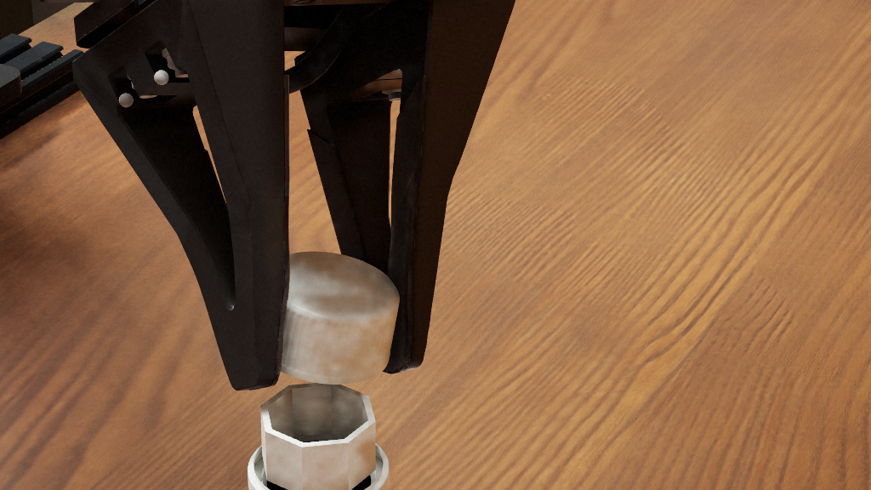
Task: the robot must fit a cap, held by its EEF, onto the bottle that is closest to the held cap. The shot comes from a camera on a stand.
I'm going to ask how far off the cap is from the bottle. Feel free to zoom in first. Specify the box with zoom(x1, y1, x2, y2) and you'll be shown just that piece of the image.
zoom(190, 200, 480, 490)
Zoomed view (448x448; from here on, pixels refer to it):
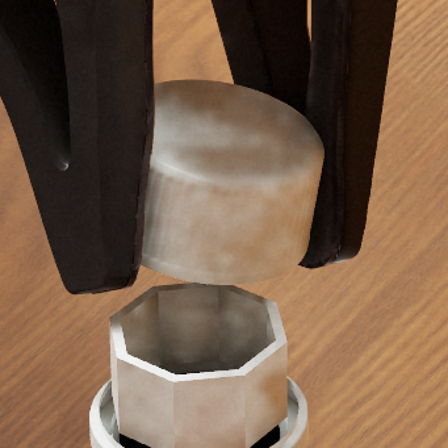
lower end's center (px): [201, 226]
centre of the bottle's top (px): [197, 329]
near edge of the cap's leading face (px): [202, 284]
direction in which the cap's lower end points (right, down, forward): [-0.19, 0.87, 0.46]
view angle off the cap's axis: 59°
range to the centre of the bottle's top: 42.2 cm
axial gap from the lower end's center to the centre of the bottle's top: 6 mm
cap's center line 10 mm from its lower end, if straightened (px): [200, 164]
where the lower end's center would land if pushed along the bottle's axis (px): [201, 264]
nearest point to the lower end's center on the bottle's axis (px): [196, 290]
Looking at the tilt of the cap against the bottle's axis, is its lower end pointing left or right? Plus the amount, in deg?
10° left
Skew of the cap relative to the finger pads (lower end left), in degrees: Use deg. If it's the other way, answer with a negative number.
0
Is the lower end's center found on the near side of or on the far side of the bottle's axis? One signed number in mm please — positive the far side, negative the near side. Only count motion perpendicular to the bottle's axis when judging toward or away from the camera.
16
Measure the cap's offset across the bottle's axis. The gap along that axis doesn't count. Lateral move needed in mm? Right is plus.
-1 mm
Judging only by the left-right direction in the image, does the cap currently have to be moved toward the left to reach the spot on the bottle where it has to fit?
Yes
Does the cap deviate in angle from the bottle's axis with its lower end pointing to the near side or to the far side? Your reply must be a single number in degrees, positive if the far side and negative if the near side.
-1
